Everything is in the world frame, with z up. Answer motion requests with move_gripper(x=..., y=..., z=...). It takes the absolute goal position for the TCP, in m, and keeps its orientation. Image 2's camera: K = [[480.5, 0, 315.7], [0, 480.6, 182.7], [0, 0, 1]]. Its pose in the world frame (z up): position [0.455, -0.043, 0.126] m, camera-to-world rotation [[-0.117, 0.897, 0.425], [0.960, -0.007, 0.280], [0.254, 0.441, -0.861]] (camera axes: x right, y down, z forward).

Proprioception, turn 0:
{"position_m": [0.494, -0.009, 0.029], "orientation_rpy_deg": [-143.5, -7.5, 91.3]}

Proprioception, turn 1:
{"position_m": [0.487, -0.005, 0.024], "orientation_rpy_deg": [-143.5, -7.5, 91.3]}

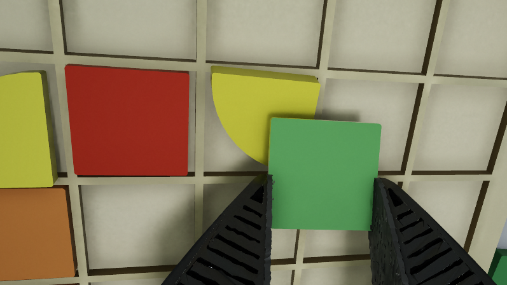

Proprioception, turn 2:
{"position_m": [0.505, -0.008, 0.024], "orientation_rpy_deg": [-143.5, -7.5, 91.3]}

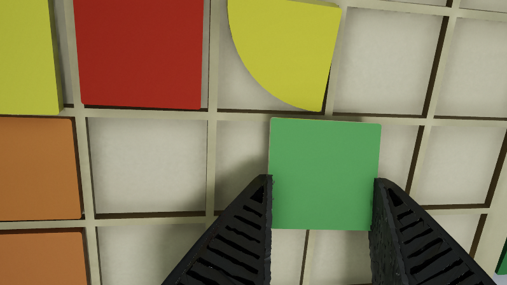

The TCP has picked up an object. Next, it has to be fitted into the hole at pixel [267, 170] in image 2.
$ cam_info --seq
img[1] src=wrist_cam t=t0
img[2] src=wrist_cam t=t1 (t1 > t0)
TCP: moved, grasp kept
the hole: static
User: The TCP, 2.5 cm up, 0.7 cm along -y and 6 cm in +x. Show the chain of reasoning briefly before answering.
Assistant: Now at [0.505, -0.008, 0.024]
Move by [0.060, -0.007, 0.025]
x: 0.505 + 0.060 = 0.565
y: -0.008 - 0.007 = -0.015
z: 0.024 + 0.025 = 0.049
Final answer: move_gripper(x=0.565, y=-0.015, z=0.049)
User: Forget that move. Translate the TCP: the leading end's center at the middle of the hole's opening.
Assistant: move_gripper(x=0.510, y=-0.019, z=0.011)
